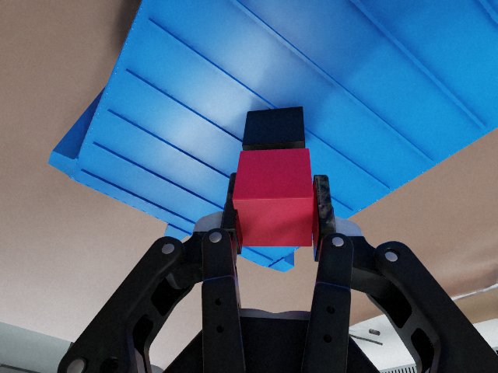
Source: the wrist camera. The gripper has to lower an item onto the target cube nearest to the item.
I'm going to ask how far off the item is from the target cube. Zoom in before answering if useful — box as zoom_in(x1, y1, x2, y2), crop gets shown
zoom_in(180, 90, 360, 270)
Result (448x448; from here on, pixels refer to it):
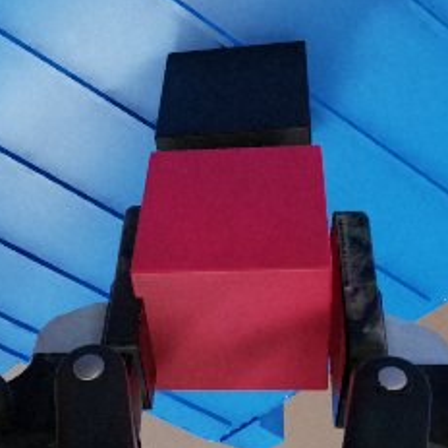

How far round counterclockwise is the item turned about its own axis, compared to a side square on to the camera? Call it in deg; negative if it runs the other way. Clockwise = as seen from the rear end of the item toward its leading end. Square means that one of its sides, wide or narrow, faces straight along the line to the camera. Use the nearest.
5

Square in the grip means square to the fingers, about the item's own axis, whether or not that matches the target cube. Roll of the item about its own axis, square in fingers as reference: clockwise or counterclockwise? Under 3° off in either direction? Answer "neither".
neither

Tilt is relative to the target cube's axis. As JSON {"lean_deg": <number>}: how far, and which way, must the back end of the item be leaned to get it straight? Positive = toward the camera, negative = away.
{"lean_deg": -2}

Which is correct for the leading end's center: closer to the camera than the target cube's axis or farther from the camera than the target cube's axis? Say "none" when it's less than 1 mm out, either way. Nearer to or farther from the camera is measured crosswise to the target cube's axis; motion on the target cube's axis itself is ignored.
closer

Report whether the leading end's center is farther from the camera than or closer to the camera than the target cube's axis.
closer

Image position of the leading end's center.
(239, 211)

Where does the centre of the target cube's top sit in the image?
(238, 190)

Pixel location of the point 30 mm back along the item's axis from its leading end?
(235, 314)

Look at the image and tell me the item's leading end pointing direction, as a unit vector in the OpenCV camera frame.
[0.08, -0.69, 0.72]

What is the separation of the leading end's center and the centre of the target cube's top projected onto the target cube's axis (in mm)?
13.5 mm

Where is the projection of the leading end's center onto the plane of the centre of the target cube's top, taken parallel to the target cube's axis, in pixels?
(240, 171)

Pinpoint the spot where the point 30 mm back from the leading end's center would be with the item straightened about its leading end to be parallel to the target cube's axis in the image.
(235, 318)

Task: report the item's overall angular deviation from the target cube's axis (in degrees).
2°
